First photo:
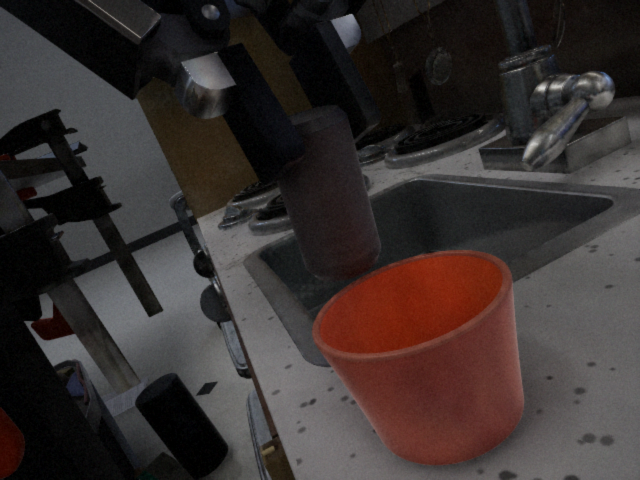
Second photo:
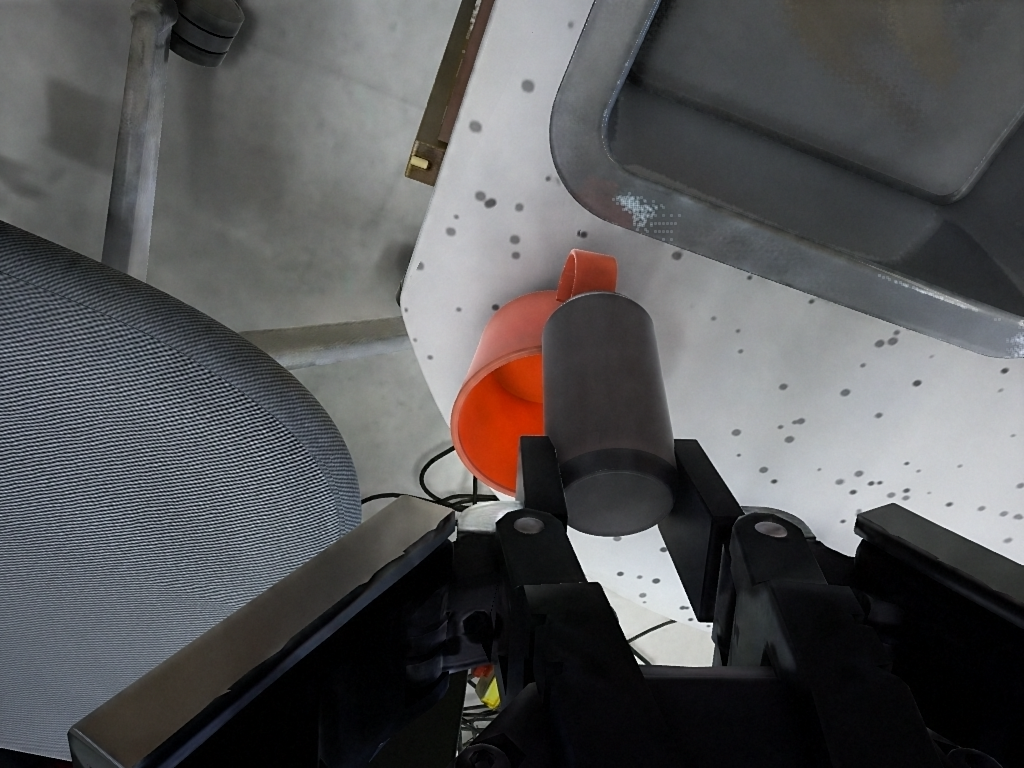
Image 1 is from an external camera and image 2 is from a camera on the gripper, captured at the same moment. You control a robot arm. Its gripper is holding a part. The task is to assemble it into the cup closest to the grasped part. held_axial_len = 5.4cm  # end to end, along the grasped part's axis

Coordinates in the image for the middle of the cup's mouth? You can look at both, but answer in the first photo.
(405, 296)
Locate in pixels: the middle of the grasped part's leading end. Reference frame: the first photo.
(345, 264)
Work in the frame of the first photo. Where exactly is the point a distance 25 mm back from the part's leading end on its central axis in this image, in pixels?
(326, 200)
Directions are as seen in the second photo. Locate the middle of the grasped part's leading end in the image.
(597, 327)
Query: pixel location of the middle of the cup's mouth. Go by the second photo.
(553, 431)
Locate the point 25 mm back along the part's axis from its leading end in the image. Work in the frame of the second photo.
(604, 400)
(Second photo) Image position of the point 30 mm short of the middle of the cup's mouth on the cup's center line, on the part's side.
(556, 509)
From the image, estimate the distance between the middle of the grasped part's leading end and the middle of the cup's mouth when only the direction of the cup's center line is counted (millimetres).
3.1
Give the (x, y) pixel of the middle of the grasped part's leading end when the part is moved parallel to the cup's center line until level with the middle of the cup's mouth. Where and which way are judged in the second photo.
(596, 320)
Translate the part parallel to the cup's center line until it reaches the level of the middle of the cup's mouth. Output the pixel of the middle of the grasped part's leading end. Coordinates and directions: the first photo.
(348, 271)
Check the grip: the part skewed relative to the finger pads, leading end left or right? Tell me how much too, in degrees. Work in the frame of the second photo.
1 degree right
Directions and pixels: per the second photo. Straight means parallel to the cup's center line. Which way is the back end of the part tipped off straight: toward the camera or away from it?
The back end is tipped away from the camera.
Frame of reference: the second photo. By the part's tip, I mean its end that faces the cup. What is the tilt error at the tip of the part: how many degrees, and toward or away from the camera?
9° toward the camera
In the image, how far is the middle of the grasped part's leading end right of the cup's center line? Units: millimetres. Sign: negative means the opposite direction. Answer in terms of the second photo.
+13.8
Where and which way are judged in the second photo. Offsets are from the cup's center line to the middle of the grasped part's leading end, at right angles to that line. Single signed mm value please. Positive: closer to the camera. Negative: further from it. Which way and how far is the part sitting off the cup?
36.1
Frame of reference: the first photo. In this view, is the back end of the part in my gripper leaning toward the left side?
No
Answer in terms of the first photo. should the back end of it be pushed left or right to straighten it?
left
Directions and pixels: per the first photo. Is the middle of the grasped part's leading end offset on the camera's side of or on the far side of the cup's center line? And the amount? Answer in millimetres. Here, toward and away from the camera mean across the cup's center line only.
36.0 mm to the far side
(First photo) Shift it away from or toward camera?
Toward
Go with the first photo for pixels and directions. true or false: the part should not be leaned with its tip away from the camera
true
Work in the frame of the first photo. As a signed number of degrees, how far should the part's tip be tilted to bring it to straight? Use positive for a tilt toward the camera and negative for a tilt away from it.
+7°
